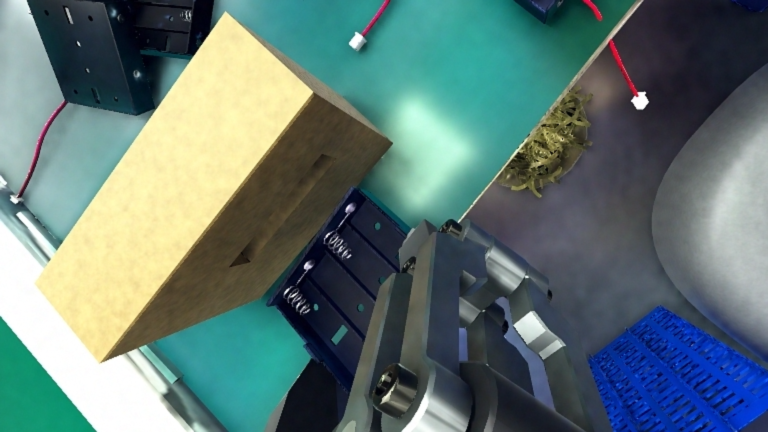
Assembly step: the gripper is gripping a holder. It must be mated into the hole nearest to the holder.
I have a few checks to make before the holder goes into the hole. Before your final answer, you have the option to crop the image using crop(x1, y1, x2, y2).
crop(160, 80, 430, 350)
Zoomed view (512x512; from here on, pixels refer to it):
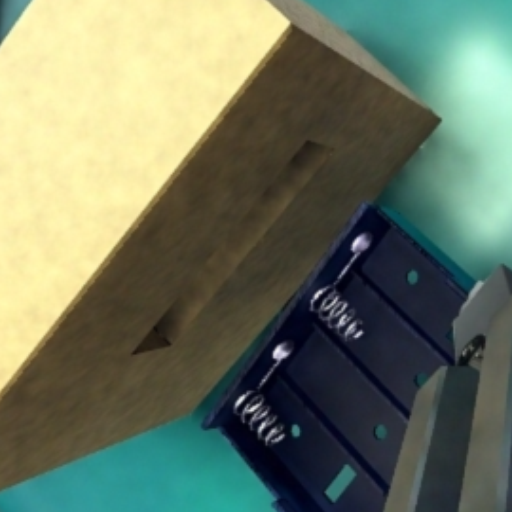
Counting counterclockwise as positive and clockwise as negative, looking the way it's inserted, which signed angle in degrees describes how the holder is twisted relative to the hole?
2°
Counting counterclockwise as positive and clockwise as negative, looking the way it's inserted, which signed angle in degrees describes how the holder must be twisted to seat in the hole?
-2°
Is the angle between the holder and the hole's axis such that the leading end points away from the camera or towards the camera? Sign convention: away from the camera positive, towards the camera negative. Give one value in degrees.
+13
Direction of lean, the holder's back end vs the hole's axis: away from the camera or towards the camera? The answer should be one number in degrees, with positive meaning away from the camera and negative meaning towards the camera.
-13
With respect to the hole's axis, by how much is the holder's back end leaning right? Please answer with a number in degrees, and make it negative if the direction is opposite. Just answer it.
-1
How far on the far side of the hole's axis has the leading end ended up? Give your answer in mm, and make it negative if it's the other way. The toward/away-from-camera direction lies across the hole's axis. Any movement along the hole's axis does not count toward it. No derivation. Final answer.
0
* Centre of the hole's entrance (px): (233, 251)
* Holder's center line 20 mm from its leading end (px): (355, 377)
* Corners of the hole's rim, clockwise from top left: (307, 139), (335, 148), (170, 345), (129, 355)
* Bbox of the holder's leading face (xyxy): [196, 197, 395, 424]
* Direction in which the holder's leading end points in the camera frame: [-0.68, -0.62, 0.39]
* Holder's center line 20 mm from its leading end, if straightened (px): (360, 380)
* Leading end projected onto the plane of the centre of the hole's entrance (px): (232, 251)
